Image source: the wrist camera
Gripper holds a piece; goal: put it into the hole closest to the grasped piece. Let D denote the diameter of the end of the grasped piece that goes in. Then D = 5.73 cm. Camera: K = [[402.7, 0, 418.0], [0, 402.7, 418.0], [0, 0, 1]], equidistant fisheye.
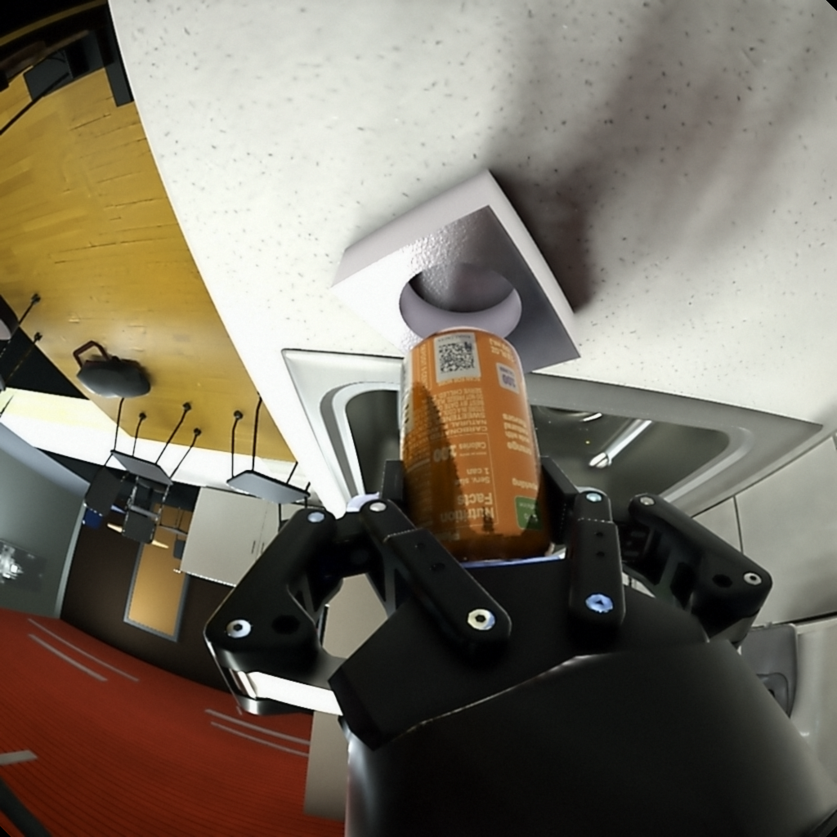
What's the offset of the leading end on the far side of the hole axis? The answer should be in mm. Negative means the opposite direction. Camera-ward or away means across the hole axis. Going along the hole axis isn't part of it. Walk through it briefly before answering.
Leading end at (459, 359), hole at (459, 310)
Gap along the axis ≈ 21.5 mm
Pushed straight in, it lands at (461, 326)
Its miss has a component of 16.0 px further from the camera
Scale that way ≈ 1.35 px/mm
Offset = 16.0 / 1.35 = 11.9 mm
Answer: 11.9

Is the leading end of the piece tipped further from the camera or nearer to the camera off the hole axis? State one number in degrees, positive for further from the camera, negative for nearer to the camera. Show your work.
If it were straight, the piece would be seen about 52° from end-on
It's seen about 50° from end-on
Its rear end leans 52 - 50 = 2° nearer to the camera, so its leading end points further from the camera
Answer: 2

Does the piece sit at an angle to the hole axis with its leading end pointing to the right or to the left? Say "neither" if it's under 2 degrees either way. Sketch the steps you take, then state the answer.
Leading end at (459, 359)
50 mm back along its center line: (468, 451)
If it were straight, that would be at (452, 453)
The difference has a component of 16.0 px to the right
At about 2.38 px/mm, that's 16.0 / 2.38 = 6.7 mm
Its rear end leans asin(6.7 / 50) = 8° that way, so its leading end points to the left
Answer: left

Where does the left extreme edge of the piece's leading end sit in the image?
(410, 360)

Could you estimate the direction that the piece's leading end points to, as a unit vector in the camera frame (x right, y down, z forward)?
[-0.03, -0.85, 0.53]

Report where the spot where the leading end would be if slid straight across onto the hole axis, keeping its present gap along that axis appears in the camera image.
(457, 343)
